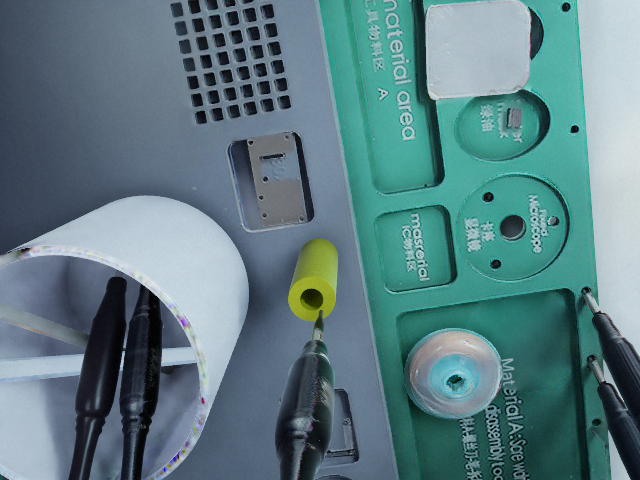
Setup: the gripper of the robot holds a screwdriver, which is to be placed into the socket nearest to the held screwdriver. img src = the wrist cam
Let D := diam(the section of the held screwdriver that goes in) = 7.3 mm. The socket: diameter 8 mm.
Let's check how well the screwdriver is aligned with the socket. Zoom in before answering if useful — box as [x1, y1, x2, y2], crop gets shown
[270, 250, 370, 350]
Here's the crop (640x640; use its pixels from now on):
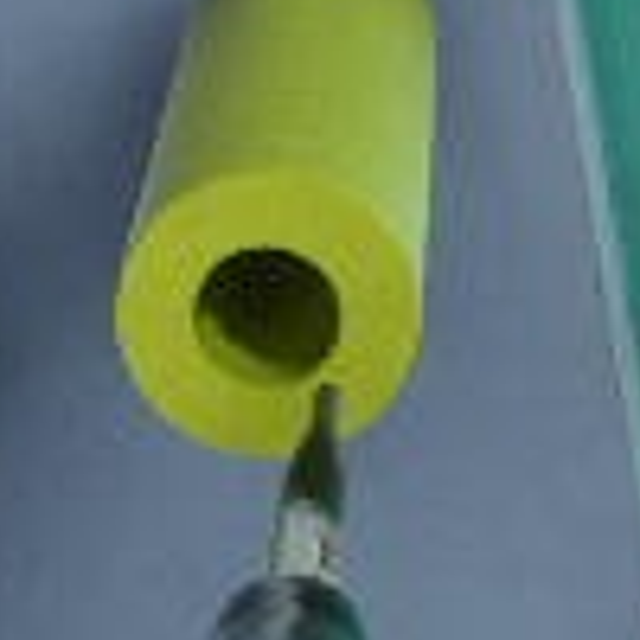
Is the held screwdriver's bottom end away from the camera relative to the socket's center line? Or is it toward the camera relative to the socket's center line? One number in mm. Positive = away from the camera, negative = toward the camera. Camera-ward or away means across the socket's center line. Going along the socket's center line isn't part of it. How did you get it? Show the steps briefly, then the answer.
Leading end at (329, 387), socket at (266, 317)
Gap along the axis ≈ 1.5 mm
Pushed straight in, it lands at (330, 377)
Its miss has a component of 50.6 px away from the camera
Scale that way ≈ 17.57 px/mm
Offset = 50.6 / 17.57 = 2.9 mm
Answer: +2.9
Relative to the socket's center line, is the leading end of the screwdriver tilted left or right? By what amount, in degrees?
right, 1°
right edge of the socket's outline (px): (341, 327)
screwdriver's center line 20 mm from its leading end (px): (309, 522)
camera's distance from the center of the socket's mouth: 21.5 cm
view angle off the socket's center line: 20°
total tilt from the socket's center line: 2°
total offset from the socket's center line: 4.8 mm
